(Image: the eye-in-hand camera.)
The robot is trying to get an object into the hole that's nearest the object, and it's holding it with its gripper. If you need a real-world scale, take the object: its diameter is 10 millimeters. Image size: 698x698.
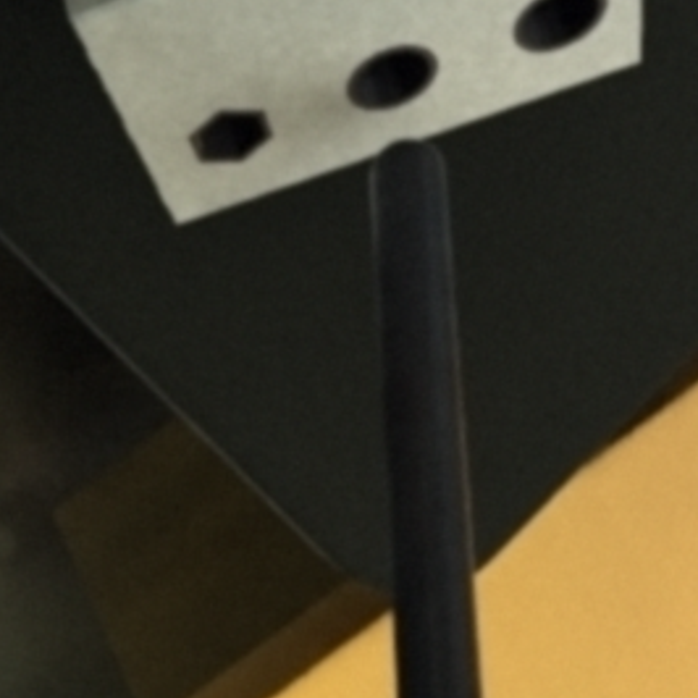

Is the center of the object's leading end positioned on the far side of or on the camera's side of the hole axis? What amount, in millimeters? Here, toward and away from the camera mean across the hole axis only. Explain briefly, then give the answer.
Leading end at (406, 156), hole at (392, 78)
Gap along the axis ≈ 10.6 mm
Pushed straight in, it lands at (387, 90)
Its miss has a component of 9.6 px away from the camera
Scale that way ≈ 4.56 px/mm
Offset = 9.6 / 4.56 = 2.1 mm
=> far side, 2.1 mm

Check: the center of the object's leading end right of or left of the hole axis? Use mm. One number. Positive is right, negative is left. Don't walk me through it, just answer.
-1.0

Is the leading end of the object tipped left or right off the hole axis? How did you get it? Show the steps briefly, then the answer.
Leading end at (406, 156)
50 mm back along its center line: (424, 463)
If it were straight, that would be at (498, 490)
The difference has a component of 62.0 px left
At about 8.05 px/mm, that's 62.0 / 8.05 = 7.7 mm
Its tail end leans asin(7.7 / 50) = 9° that way, so its leading end points right
=> right

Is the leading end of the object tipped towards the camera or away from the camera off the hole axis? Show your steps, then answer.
If it were straight, the object would be seen about 57° from end-on
It's seen about 45° from end-on
Its tail end leans 57 - 45 = 12° towards the camera, so its leading end points away from the camera
=> away
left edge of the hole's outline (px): (354, 92)
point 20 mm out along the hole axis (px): (427, 206)
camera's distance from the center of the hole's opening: 23.8 cm
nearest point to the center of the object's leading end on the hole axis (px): (410, 145)
